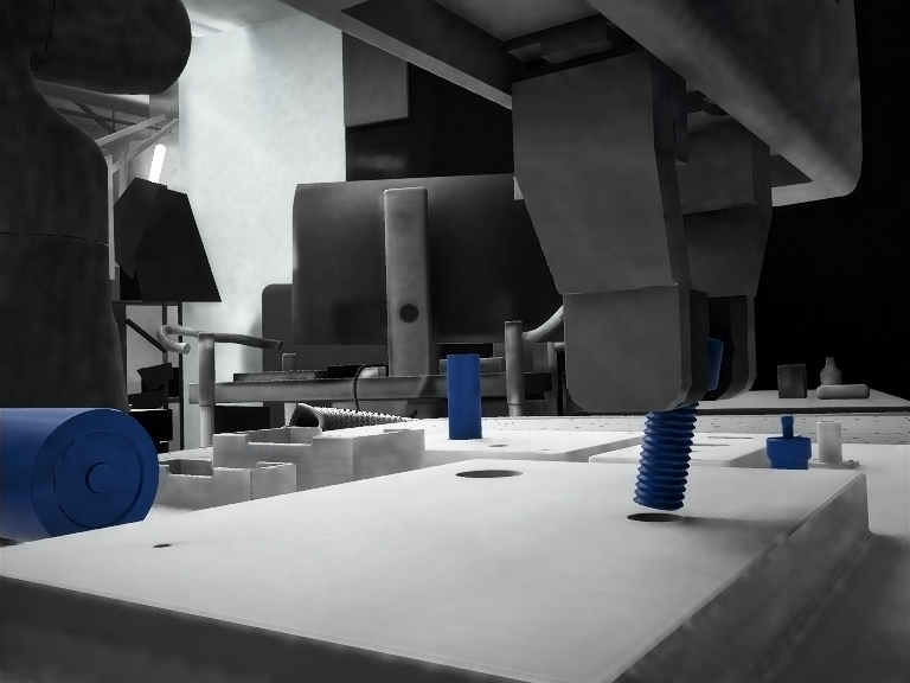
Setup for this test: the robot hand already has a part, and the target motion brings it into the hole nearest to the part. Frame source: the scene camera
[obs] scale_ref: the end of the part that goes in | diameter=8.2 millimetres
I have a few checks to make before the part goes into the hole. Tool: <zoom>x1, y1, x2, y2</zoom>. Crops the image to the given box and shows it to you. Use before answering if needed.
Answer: <zoom>550, 390, 720, 560</zoom>
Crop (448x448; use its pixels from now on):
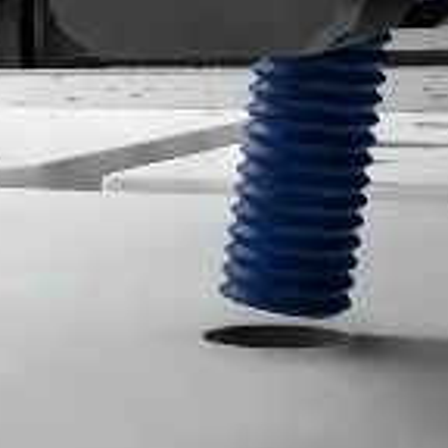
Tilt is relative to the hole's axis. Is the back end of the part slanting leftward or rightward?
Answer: It slants rightward.
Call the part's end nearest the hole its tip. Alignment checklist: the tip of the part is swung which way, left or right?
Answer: left
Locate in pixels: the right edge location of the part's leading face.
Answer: (350, 313)
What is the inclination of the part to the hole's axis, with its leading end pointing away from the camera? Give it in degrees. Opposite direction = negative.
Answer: 4.0
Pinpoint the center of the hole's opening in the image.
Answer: (277, 335)
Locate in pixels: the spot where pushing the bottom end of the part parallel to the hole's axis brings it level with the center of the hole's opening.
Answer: (284, 335)
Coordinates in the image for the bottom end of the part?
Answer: (283, 301)
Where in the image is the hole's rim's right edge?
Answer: (351, 335)
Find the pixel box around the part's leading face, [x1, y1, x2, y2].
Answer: [218, 282, 349, 320]
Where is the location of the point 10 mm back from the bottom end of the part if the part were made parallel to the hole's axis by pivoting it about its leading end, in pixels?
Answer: (277, 141)
